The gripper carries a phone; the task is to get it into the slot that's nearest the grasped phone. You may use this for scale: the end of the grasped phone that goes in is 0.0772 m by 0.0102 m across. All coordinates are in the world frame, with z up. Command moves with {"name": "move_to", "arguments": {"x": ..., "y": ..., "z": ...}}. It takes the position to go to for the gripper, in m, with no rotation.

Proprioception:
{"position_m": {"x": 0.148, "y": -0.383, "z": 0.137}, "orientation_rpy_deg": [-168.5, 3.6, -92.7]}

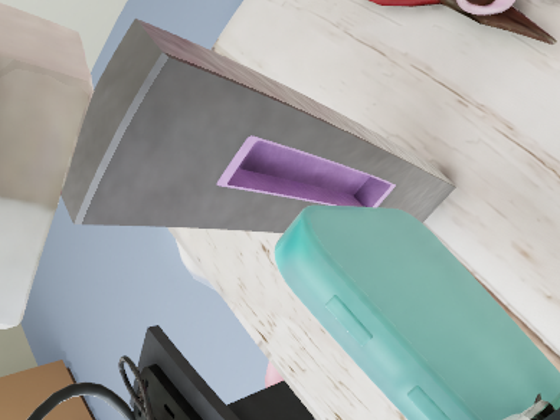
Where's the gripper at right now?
{"x": 0.148, "y": -0.383, "z": 0.137}

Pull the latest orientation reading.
[-168.5, 3.6, -92.7]

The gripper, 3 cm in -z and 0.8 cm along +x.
{"name": "move_to", "arguments": {"x": 0.156, "y": -0.383, "z": 0.107}}
